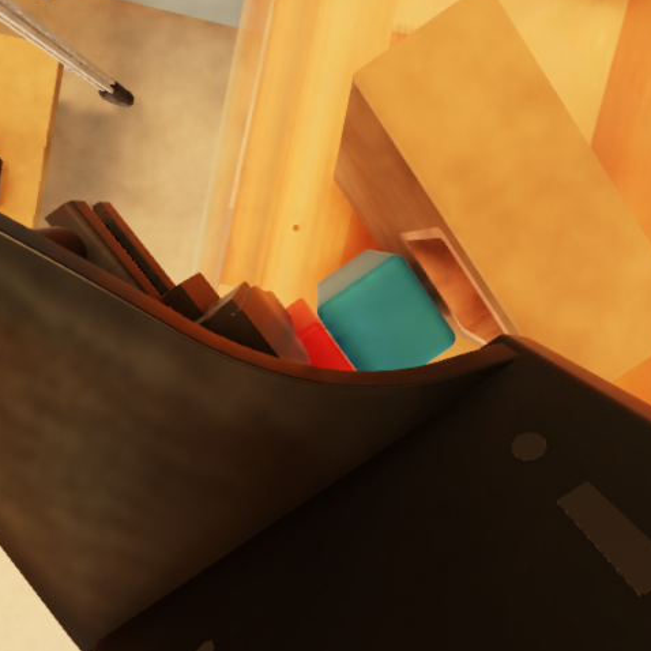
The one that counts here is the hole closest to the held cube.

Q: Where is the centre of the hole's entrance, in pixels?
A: (454, 291)
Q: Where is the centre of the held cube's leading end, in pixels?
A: (342, 352)
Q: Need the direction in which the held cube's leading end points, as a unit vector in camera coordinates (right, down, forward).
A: [0.80, -0.59, 0.06]
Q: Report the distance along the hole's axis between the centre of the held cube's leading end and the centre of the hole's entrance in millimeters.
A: 30 mm
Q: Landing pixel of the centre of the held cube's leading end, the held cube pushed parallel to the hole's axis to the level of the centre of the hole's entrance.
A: (448, 283)
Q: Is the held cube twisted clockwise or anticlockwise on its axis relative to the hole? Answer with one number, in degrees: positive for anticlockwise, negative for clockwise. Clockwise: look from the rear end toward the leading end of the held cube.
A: -7
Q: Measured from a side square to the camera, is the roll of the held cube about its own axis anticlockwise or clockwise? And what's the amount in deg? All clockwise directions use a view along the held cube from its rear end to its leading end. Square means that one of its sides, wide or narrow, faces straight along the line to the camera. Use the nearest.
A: 22° clockwise
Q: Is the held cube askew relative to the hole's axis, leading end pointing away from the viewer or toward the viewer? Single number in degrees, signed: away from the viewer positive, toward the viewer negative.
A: 5
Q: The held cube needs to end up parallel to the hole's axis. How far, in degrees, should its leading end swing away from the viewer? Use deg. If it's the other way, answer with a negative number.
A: -5
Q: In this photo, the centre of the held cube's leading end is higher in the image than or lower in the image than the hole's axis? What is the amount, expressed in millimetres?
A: 2 mm higher
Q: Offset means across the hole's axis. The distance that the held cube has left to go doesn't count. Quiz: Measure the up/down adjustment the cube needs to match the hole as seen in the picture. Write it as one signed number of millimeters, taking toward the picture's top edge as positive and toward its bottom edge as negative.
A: -2 mm
